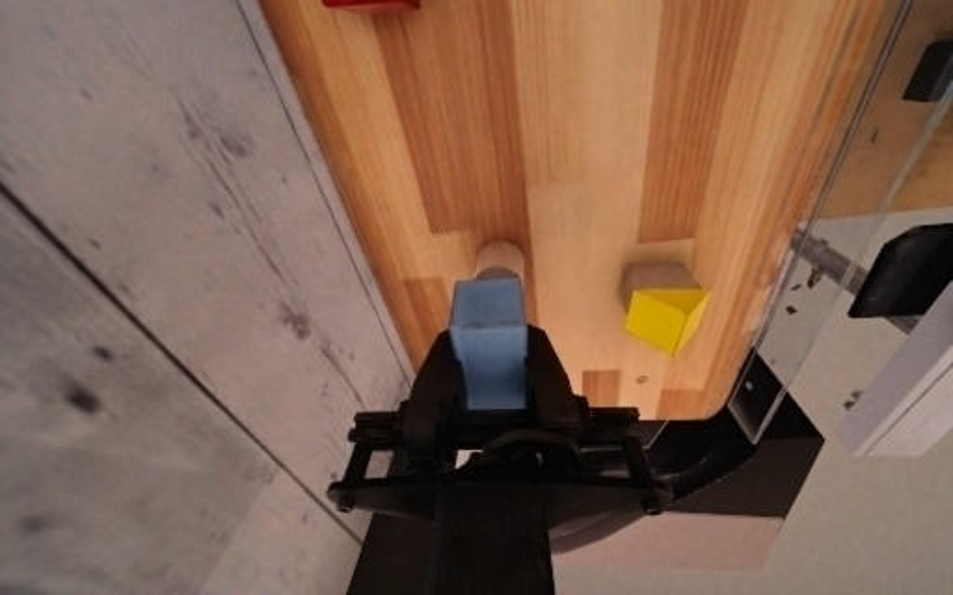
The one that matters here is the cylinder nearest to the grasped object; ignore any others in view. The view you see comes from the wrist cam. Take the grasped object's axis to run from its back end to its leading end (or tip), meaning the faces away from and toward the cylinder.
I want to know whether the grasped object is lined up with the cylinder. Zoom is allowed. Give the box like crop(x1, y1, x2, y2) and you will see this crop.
crop(390, 220, 580, 410)
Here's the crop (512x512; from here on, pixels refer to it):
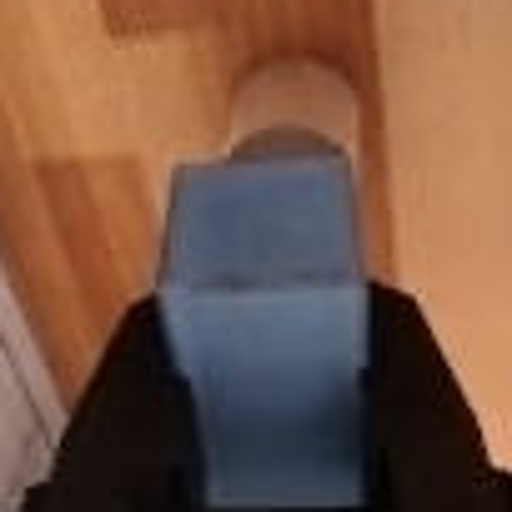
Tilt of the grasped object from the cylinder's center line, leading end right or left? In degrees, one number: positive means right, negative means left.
-5
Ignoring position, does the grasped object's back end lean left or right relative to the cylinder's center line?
Right
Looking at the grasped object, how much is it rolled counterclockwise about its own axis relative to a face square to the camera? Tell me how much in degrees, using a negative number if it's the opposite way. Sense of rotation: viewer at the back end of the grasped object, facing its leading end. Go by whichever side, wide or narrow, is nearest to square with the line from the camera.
4
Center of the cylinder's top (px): (289, 183)
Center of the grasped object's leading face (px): (274, 294)
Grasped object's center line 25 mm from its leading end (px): (274, 408)
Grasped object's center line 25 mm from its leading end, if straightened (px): (262, 403)
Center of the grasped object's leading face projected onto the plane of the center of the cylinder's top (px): (288, 183)
